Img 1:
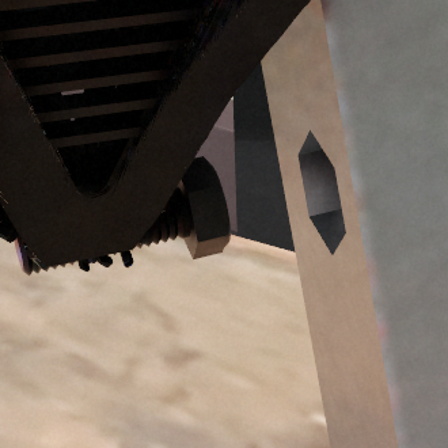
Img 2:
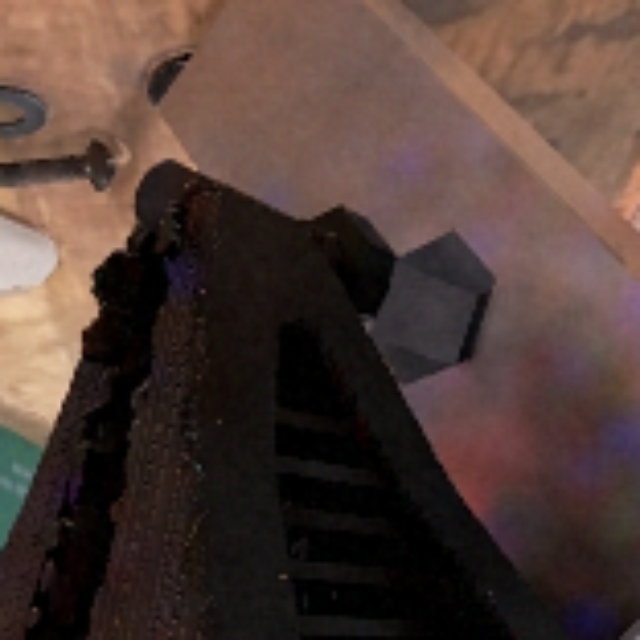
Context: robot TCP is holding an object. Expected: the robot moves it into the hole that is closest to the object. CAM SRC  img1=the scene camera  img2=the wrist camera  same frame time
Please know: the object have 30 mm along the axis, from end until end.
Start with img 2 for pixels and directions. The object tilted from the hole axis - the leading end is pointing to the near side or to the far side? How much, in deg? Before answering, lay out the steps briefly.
If it were straight, the object would be seen about 46° from end-on
It's seen about 46° from end-on
Its back end leans 46 - 46 = 0°
Answer: 0 degrees

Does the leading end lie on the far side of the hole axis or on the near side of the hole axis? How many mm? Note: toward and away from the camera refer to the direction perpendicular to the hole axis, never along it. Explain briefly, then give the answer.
Img 2: leading end at [351, 280], hole at [429, 307]
Img 1: leading end at [217, 203], hole at [321, 193]
Let g be the gap along the axis, d the offset away from img 2's camera, and s the offset downward in img 2
s ≈ 0.5 mm
In img 2 it looks 9.4 mm out along the axis: 0.68 g + 0.74 d = 9.4
In img 1 it looks 15.5 mm out along the axis: 0.96 g - 0.06 d - 0.28 s = 15.5
Solving: g = 16.2 mm, d = -2.1 mm
Answer: 2.1 mm to the near side

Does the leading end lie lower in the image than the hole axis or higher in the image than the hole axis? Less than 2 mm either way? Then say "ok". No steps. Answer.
ok
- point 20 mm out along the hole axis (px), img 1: [196, 222]
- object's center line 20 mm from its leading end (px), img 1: [87, 234]
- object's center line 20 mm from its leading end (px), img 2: [226, 224]
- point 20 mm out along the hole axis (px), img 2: [318, 263]
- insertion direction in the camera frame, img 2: [0.73, 0.28, 0.63]
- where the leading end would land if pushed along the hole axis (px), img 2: [439, 315]
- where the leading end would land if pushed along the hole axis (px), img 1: [318, 179]
